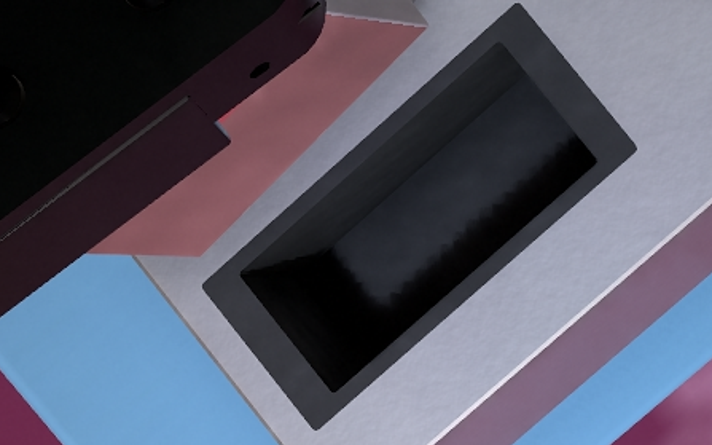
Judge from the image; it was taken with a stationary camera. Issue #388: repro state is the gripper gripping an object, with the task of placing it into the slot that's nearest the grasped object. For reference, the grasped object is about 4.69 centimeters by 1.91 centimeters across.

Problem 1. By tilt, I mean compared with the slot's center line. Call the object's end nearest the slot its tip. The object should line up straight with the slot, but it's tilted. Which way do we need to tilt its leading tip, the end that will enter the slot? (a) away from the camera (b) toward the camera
a
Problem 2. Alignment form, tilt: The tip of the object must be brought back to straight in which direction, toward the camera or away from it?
The tip must be brought back 12° away from the camera.
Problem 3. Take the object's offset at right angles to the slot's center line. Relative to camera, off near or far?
Far
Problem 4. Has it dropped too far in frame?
No
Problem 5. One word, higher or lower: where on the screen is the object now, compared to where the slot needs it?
higher
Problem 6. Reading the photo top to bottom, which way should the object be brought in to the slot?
Toward the bottom
